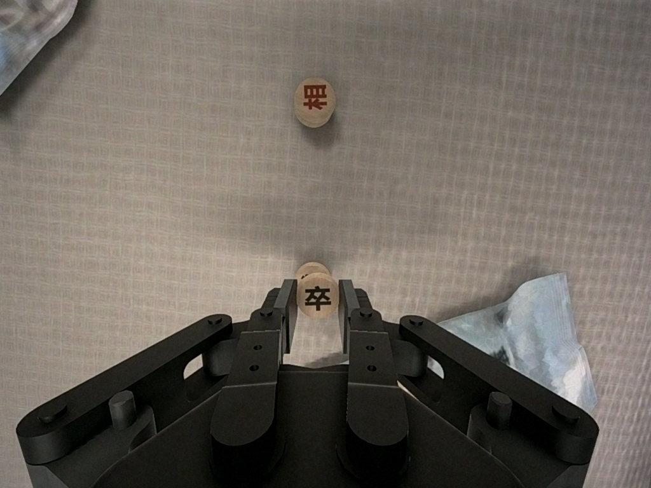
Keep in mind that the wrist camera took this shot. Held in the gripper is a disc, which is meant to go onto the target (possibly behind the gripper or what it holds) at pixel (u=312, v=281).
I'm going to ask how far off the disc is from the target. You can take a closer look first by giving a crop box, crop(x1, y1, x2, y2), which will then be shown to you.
crop(290, 220, 390, 320)
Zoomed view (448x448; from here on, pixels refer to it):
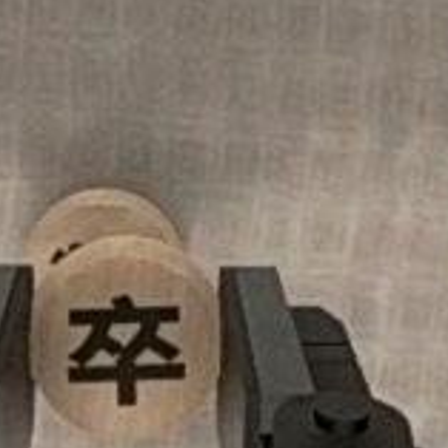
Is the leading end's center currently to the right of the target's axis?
Yes
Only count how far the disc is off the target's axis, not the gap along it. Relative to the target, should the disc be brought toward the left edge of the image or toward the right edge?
It should be brought toward the left edge.
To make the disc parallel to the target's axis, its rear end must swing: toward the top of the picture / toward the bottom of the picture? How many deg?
Up, 1°
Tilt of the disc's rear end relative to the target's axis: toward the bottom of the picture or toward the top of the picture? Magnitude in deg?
Down, 1°
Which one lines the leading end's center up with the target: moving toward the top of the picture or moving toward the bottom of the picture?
Down
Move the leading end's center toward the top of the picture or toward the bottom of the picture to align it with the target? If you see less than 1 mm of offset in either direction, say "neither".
Down
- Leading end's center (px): (126,322)
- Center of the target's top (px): (103,277)
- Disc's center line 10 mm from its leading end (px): (125,348)
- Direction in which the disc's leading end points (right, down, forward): [-0.01, -0.15, 0.99]
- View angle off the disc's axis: 18°
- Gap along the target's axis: 30 mm
